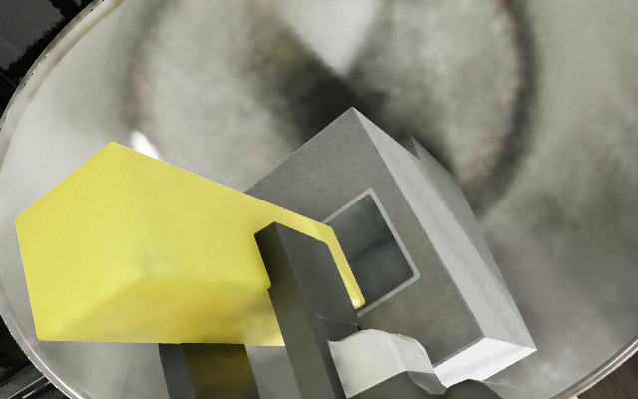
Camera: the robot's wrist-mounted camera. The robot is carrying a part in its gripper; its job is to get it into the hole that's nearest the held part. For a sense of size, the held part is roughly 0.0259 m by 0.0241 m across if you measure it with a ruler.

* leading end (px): (311, 286)
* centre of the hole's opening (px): (348, 261)
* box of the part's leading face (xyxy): [261, 226, 366, 347]
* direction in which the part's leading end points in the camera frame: [0.48, 0.22, 0.85]
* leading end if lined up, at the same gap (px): (335, 256)
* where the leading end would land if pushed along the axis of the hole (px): (325, 290)
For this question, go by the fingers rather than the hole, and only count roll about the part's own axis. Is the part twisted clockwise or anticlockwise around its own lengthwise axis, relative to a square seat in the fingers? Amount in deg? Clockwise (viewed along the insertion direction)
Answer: 1° anticlockwise
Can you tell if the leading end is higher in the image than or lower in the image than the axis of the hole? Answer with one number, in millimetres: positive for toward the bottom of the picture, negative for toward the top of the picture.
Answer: 9.8
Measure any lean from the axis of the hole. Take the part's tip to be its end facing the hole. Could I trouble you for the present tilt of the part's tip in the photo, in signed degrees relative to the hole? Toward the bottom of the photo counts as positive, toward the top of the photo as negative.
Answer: -2°
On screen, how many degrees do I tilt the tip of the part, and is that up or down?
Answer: 2°, down
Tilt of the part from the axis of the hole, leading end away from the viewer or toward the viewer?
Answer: away
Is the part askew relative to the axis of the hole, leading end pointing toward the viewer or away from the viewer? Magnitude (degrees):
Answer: 4° away
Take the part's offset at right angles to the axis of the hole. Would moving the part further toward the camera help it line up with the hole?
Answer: Yes
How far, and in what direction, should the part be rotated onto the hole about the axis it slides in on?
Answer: 3 degrees counterclockwise
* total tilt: 4°
